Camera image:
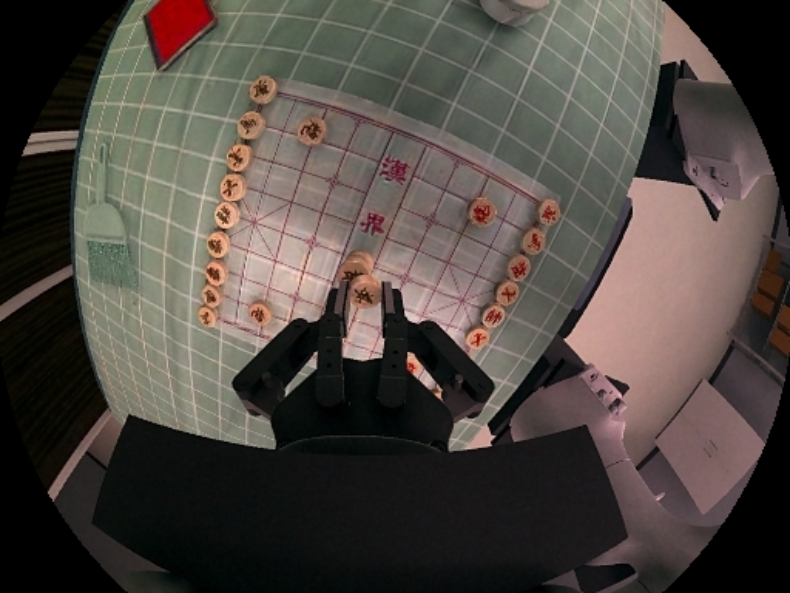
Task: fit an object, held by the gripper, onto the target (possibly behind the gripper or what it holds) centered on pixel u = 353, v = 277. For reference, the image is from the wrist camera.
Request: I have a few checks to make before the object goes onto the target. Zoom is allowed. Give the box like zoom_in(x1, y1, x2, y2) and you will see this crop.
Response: zoom_in(280, 230, 440, 390)
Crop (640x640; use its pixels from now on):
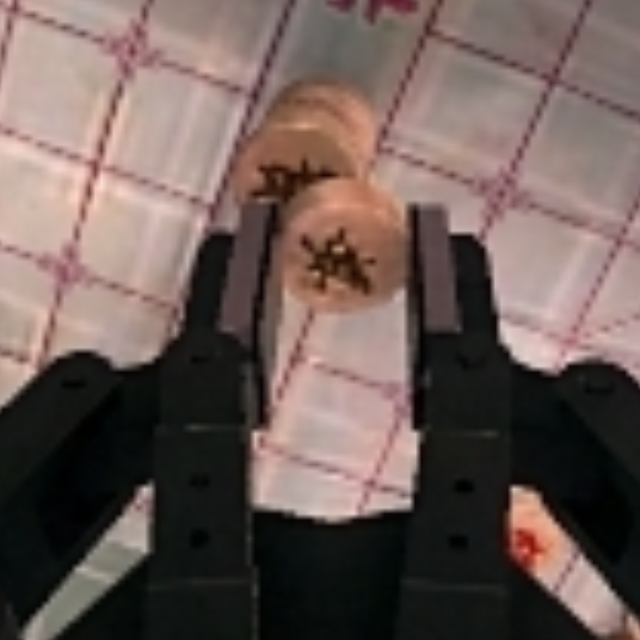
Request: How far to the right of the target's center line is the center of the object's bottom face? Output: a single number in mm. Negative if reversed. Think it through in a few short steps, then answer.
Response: Leading end at (344, 230), target at (295, 187)
Gap along the axis ≈ 6.2 mm
Pushed straight on, it lands at (347, 218)
Its miss has a component of 58.4 px to the right
Scale that way ≈ 5.24 px/mm
Offset = 58.4 / 5.24 = 11.1 mm
Answer: 11.1
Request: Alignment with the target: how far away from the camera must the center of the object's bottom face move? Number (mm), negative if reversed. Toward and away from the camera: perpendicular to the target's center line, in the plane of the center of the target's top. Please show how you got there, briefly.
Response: Leading end at (344, 230), target at (295, 187)
Gap along the axis ≈ 6.2 mm
Pushed straight on, it lands at (347, 218)
Its miss has a component of 16.3 px further from the camera
Scale that way ≈ 4.91 px/mm
Offset = 16.3 / 4.91 = 3.3 mm
Answer: -3.3
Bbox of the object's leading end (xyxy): [277, 174, 411, 283]
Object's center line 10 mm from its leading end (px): (343, 263)
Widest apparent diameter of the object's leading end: 134 px
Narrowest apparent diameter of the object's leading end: 109 px
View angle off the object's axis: 35°
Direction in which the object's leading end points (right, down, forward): [-0.06, -0.60, 0.80]
